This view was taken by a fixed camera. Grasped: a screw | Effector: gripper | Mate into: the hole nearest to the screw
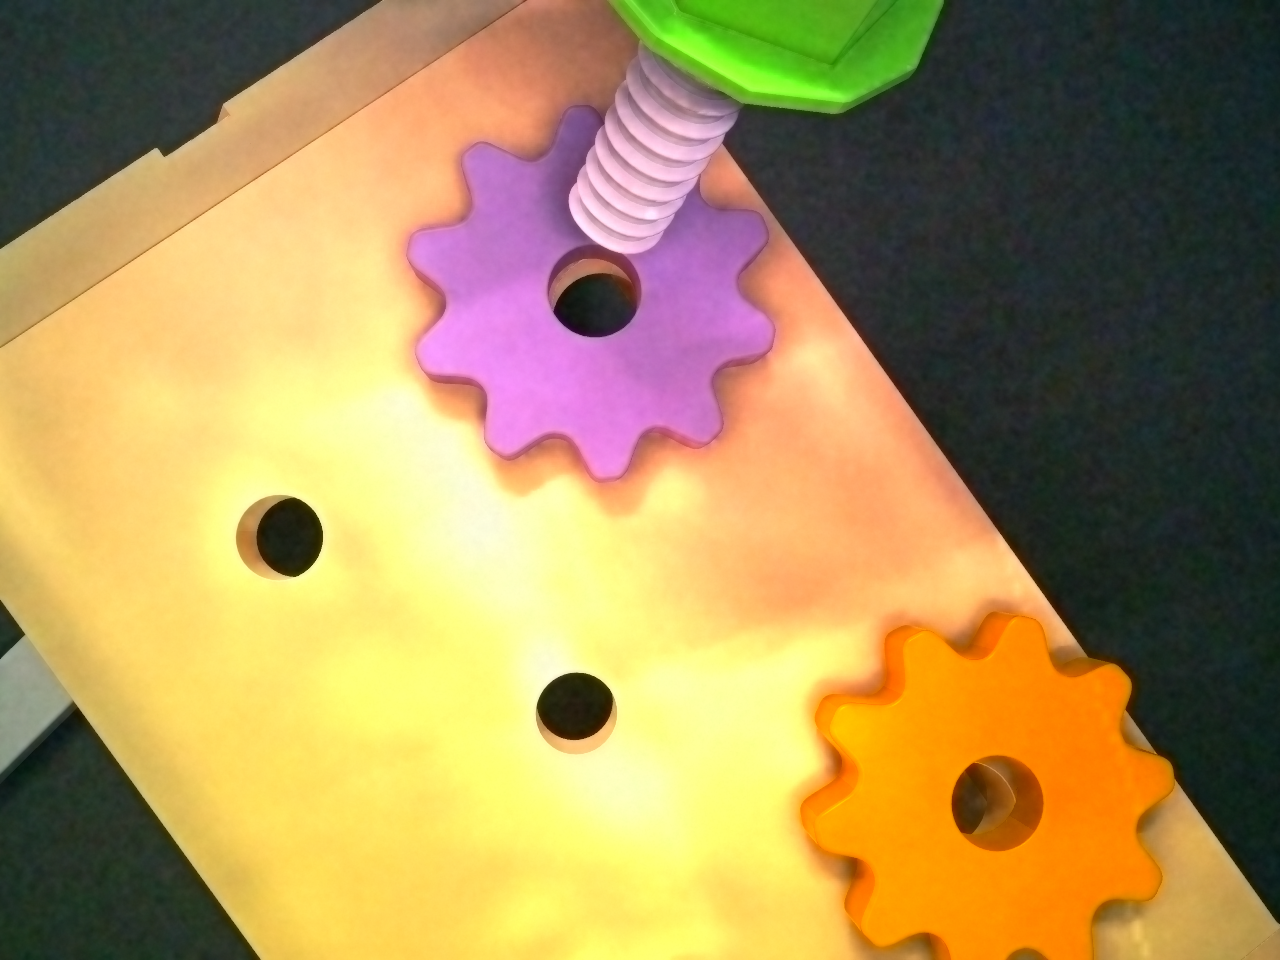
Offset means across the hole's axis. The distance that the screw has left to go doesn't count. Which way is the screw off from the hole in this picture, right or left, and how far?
Right, 0.8 mm
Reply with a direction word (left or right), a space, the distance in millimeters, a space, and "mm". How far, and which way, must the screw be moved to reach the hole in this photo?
left 0.8 mm
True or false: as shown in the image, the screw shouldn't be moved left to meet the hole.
False
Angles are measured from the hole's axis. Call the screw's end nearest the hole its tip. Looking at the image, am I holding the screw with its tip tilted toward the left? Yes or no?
Yes
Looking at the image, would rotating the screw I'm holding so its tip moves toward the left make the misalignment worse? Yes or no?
Yes
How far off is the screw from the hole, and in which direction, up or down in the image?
5.3 mm up
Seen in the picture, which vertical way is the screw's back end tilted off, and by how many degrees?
Up, 15.7°
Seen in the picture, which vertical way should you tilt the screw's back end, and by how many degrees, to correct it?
Down, 15.7°
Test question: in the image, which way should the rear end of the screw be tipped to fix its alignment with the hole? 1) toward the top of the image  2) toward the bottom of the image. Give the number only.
2
